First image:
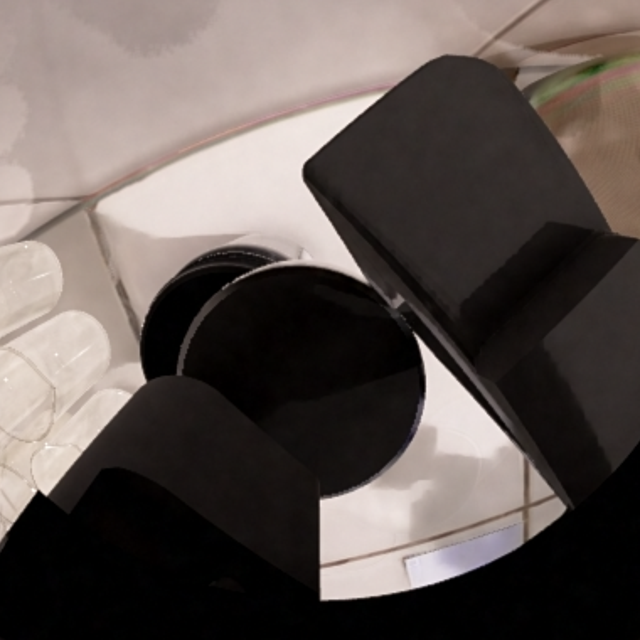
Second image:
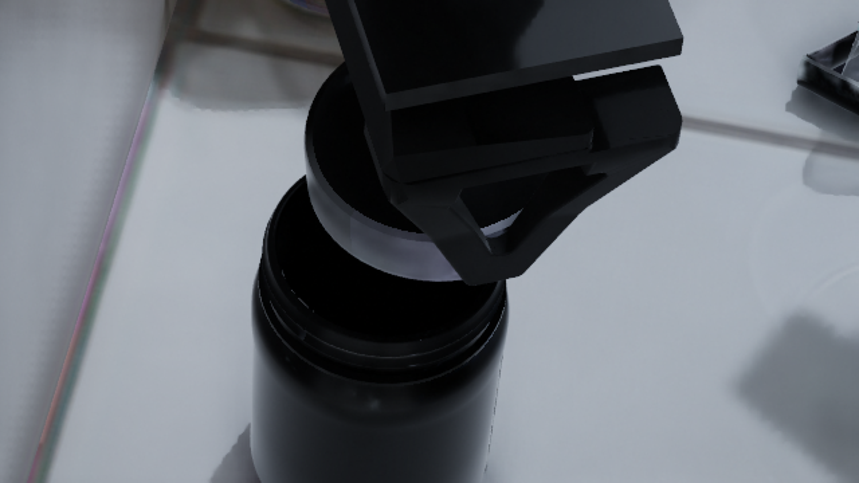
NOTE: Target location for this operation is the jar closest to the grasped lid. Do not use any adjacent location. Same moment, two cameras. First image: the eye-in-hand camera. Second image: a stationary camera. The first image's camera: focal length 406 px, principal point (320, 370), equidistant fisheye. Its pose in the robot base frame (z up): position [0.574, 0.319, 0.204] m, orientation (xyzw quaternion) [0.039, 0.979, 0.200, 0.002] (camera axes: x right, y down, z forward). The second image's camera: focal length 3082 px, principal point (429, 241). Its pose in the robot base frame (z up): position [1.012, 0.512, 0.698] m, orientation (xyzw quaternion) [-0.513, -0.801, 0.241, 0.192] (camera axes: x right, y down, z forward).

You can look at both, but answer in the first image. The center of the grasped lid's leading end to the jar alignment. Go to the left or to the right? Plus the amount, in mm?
22.4 mm left
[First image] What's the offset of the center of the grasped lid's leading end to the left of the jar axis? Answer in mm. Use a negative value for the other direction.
-22.4
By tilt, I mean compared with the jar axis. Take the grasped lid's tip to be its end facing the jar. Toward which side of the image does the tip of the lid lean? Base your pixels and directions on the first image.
Right
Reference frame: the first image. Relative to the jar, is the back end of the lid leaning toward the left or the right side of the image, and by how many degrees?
Toward the left side, 3.7 degrees
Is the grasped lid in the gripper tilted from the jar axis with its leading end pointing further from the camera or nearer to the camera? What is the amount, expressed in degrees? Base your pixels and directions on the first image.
2.8° further
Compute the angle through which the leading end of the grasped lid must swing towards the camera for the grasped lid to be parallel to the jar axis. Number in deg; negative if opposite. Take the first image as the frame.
+2.8
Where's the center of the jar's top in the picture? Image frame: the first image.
(226, 362)
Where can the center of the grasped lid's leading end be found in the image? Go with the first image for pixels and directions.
(303, 375)
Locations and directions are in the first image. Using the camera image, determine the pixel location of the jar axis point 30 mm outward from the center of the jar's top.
(201, 410)
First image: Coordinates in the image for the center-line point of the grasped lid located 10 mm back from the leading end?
(300, 388)
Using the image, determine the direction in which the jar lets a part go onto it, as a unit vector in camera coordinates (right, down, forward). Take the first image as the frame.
[-0.01, -0.39, 0.92]
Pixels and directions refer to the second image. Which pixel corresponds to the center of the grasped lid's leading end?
(439, 173)
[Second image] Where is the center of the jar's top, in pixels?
(385, 244)
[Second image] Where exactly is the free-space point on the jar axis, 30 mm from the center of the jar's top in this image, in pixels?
(391, 170)
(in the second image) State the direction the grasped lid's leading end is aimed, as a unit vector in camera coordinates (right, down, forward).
[0.02, 0.58, 0.82]
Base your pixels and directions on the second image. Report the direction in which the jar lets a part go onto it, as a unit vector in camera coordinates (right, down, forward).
[-0.06, 0.58, 0.81]
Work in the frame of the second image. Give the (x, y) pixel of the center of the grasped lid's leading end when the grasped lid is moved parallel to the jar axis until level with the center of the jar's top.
(438, 184)
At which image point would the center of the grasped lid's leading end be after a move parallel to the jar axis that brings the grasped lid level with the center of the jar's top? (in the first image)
(303, 369)
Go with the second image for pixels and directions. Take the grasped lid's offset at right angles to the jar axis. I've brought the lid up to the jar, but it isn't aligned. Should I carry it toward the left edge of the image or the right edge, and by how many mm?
The left edge, 11.4 mm
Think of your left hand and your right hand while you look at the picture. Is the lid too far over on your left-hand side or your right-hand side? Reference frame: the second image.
It's too far over on the right-hand side.
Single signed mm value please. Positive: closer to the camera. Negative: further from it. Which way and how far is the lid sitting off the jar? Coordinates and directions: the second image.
-19.8
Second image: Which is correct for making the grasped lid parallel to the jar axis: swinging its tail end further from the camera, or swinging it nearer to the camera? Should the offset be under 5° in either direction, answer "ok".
ok
